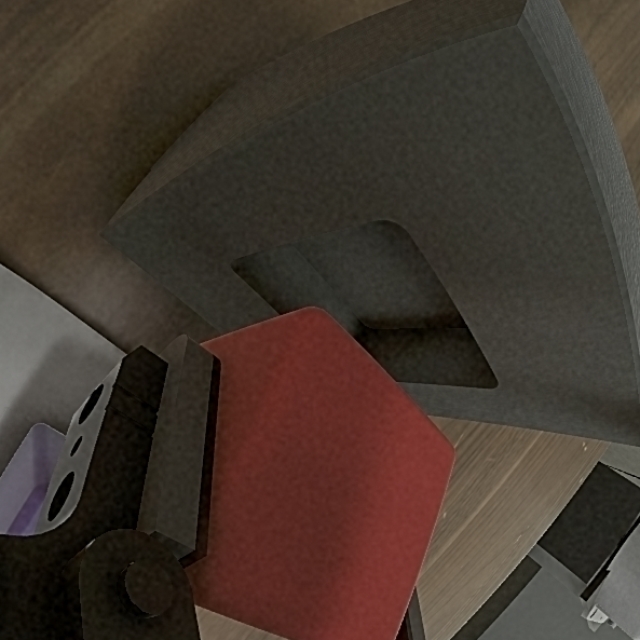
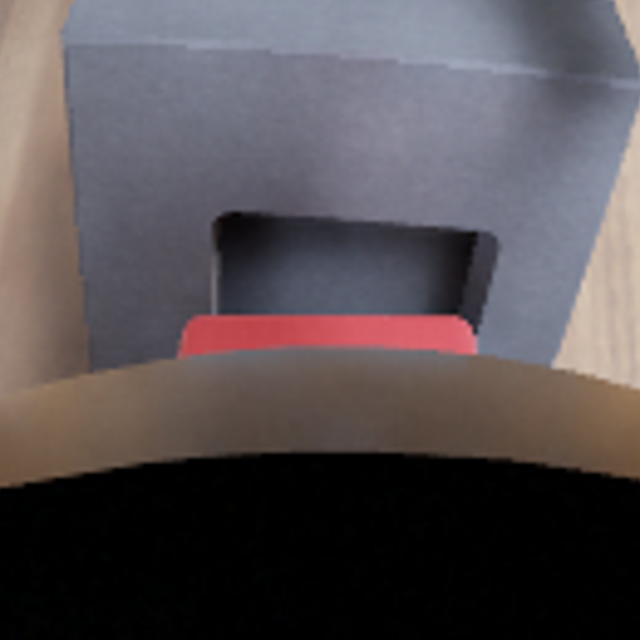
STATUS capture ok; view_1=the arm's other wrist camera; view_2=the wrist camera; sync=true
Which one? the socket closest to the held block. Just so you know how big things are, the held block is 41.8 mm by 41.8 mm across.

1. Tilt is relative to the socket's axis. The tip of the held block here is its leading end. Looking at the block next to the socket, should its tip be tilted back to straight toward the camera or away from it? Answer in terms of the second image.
Its tip should be tilted back toward the camera.

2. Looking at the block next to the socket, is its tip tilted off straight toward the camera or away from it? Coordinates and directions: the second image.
Its tip is tilted off away from the camera.

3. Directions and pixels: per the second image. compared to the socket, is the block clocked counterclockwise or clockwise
counterclockwise

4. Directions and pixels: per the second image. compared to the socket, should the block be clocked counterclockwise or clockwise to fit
clockwise

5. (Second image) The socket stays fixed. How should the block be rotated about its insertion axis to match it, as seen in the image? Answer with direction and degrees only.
clockwise 4.5 degrees

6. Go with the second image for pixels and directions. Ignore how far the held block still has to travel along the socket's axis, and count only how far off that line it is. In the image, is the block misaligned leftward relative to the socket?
Yes
